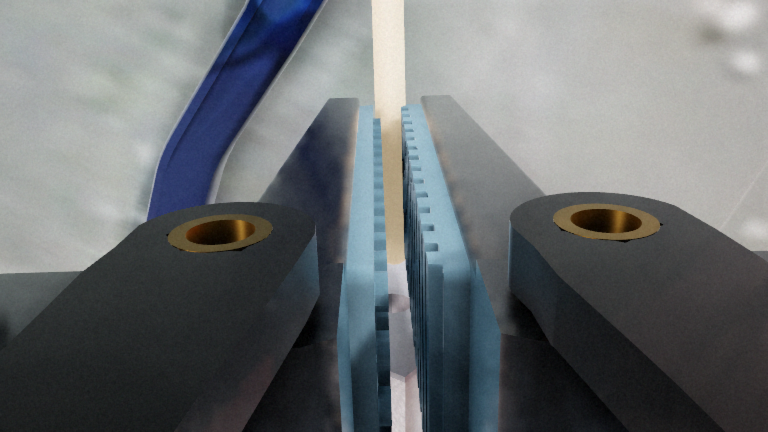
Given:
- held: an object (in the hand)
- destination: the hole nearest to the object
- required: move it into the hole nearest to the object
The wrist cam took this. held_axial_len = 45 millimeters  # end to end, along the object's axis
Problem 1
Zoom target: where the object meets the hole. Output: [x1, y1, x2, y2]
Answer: [270, 30, 610, 370]
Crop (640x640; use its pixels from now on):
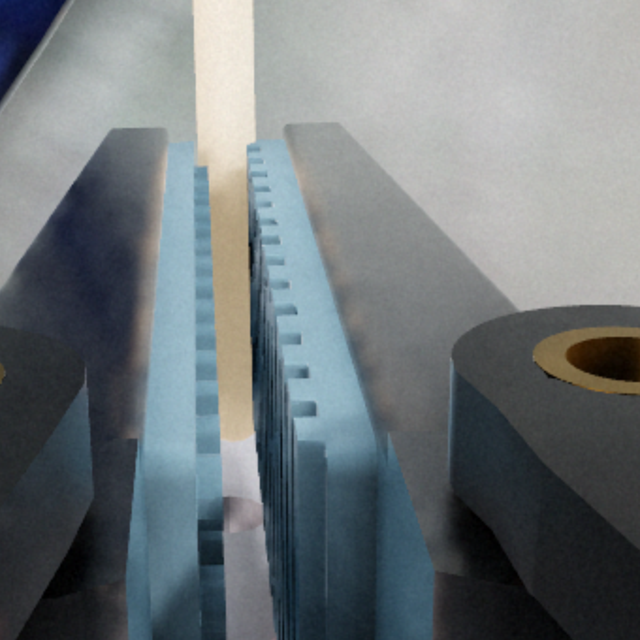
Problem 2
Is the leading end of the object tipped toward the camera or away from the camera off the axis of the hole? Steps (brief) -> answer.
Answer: Leading end at (233, 435)
30 mm back along its center line: (224, 71)
If it were straight, that would be at (230, 74)
The difference has a component of 4.4 px away from the camera
At about 2.25 px/mm, that's 4.4 / 2.25 = 2.0 mm
Its tail end leans asin(2.0 / 30) = 4° that way, so its leading end points toward the camera
Answer: toward
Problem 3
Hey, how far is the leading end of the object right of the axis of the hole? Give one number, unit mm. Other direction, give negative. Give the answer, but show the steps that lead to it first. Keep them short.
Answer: Leading end at (233, 435), hole at (229, 514)
Gap along the axis ≈ 8.8 mm
Pushed straight in, it lands at (234, 529)
Its miss has a component of 4.9 px right
Scale that way ≈ 11.54 px/mm
Offset = 4.9 / 11.54 = 0.4 mm
Answer: 0.4
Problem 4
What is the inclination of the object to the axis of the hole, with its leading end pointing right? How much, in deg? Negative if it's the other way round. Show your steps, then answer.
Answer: Leading end at (233, 435)
30 mm back along its center line: (224, 71)
If it were straight, that would be at (230, 74)
The difference has a component of 6.0 px left
At about 13.11 px/mm, that's 6.0 / 13.11 = 0.5 mm
Its tail end leans asin(0.5 / 30) = 1° that way, so its leading end points right
Answer: 1
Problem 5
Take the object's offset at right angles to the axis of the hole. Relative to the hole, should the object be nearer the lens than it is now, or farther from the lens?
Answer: Farther
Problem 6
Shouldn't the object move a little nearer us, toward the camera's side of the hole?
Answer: No
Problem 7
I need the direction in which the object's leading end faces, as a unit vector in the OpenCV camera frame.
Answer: [0.03, 0.95, 0.30]
